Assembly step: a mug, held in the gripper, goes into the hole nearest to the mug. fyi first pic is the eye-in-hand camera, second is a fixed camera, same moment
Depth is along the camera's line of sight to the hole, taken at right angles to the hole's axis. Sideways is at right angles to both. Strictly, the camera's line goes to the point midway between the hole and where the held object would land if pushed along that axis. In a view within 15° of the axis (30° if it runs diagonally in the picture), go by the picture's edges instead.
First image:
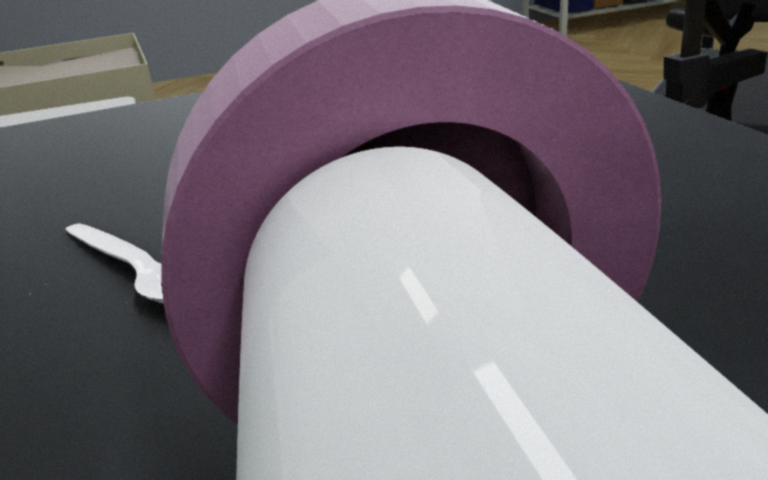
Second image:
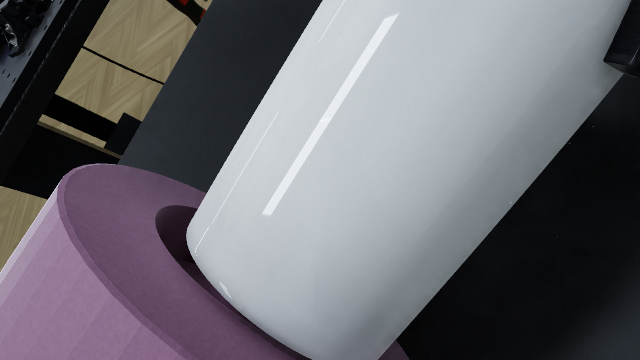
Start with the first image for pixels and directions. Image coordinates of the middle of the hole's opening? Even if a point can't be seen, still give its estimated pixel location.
(429, 272)
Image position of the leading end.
(385, 277)
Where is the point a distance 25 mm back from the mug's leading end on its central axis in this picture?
(412, 334)
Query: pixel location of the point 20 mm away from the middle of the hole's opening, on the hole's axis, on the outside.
(454, 314)
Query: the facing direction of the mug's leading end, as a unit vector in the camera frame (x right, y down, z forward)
[-0.22, -0.45, 0.86]
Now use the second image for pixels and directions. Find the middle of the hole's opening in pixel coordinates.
(263, 272)
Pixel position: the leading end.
(281, 289)
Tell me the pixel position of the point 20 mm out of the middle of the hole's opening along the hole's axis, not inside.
(297, 222)
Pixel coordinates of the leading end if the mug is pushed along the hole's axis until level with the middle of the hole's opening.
(279, 293)
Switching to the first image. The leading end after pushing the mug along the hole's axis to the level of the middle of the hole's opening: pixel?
(384, 274)
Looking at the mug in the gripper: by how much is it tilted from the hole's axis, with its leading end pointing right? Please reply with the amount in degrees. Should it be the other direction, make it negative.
0.9
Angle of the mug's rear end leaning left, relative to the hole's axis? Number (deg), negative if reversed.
0.9
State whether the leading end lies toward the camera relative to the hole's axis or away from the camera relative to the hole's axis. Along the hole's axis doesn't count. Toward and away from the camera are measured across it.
Toward
